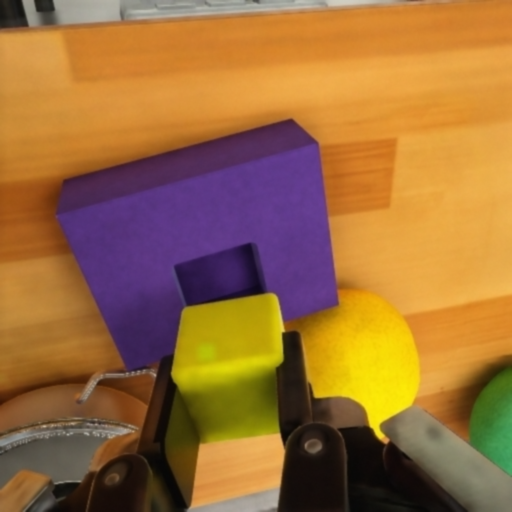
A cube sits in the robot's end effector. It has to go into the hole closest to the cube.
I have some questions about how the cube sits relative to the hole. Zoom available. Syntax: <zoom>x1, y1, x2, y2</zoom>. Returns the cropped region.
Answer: <zoom>80, 150, 370, 440</zoom>
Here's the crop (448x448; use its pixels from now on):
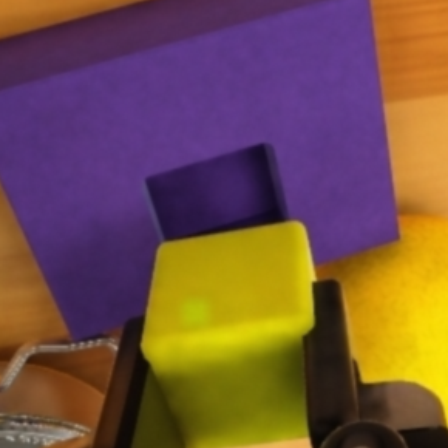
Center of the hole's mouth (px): (221, 214)
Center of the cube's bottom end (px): (244, 283)
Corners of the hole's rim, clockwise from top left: (138, 179), (272, 140), (295, 245), (174, 282)
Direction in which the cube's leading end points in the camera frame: [-0.02, -0.52, 0.85]
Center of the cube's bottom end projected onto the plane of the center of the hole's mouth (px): (221, 215)
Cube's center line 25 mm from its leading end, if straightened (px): (273, 372)
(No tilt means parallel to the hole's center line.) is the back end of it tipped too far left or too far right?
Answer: left
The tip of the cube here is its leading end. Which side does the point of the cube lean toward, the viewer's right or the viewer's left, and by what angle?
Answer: The viewer's right, 12.6°
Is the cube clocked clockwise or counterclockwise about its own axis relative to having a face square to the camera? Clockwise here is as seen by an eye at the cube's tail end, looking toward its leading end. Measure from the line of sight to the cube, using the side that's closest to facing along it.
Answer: Counterclockwise
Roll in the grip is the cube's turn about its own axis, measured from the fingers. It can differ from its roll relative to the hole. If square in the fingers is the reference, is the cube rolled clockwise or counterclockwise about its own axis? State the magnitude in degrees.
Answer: Clockwise, 2.2 degrees
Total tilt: 12.8 degrees
